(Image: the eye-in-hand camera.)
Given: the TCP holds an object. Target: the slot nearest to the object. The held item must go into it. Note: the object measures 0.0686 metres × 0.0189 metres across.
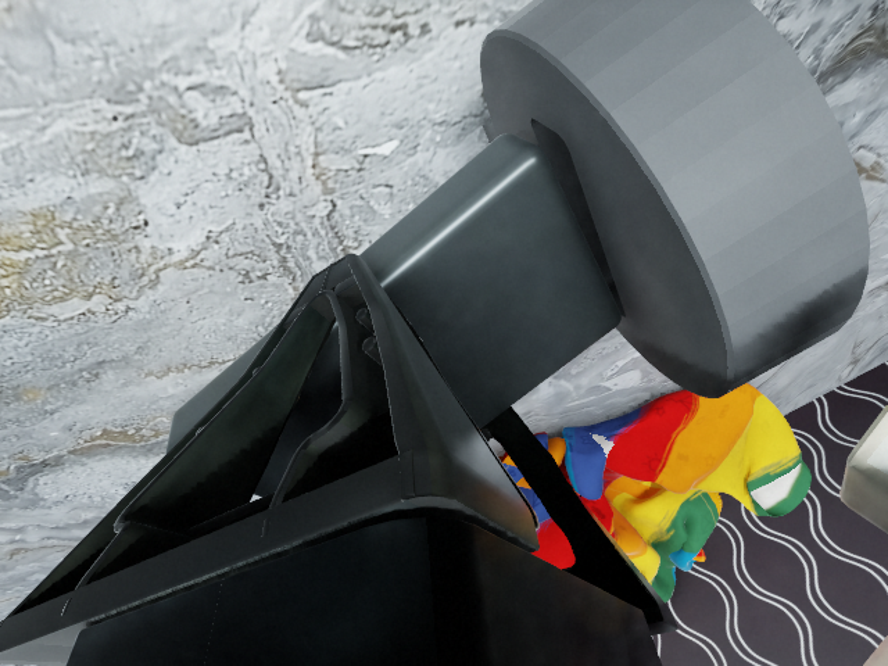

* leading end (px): [575, 235]
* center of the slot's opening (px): [584, 231]
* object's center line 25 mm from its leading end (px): [503, 292]
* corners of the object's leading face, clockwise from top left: [509, 126], [545, 143], [627, 320], [594, 292]
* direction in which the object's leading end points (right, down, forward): [0.78, -0.62, -0.12]
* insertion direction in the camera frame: [0.83, -0.54, -0.15]
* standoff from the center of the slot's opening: 3.8 mm
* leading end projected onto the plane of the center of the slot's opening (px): [587, 227]
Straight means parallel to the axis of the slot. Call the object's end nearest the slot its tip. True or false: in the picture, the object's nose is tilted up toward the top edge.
True
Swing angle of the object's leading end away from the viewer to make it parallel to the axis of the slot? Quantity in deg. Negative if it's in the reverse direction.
-1
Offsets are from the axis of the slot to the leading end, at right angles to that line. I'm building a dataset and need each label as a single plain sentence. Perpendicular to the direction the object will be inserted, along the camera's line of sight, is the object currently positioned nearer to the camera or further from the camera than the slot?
It is positioned nearer to the camera.
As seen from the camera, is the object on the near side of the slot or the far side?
near
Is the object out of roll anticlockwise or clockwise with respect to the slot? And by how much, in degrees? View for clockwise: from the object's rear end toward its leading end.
1 degree anticlockwise
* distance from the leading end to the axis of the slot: 5.9 mm
